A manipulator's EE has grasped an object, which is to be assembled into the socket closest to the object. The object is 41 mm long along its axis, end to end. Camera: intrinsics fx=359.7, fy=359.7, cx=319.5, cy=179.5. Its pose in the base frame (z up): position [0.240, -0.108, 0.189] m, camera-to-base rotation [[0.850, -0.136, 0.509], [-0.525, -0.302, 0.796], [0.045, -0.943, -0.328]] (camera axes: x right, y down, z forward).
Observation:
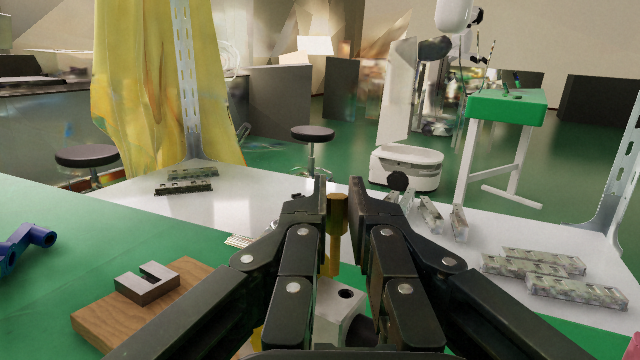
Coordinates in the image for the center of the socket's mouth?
(345, 293)

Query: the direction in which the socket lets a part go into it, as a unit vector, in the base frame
[0.00, 0.00, -1.00]

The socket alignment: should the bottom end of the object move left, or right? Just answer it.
right

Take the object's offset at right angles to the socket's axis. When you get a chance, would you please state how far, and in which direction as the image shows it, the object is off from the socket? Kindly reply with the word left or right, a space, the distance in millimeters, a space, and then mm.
left 6 mm

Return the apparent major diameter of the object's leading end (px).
10

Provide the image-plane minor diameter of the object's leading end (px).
5

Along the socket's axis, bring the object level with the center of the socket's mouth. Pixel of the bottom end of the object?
(332, 292)

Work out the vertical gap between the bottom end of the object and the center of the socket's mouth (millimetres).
10

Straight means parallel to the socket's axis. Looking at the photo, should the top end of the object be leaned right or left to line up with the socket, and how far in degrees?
Right, 2°

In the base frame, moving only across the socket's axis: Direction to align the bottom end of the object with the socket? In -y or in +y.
-y

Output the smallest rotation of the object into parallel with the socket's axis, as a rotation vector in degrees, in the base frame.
[4, -1, 0]

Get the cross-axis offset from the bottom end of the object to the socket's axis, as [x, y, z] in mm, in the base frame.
[5.2, -3.8, 0.0]

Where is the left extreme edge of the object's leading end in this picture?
(329, 274)

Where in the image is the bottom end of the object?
(334, 274)

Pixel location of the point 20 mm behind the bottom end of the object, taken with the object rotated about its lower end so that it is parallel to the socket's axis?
(336, 238)

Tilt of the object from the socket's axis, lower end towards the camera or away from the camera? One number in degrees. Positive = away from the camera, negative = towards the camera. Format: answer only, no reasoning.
-4

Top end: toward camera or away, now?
away

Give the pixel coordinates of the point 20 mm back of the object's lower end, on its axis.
(335, 237)
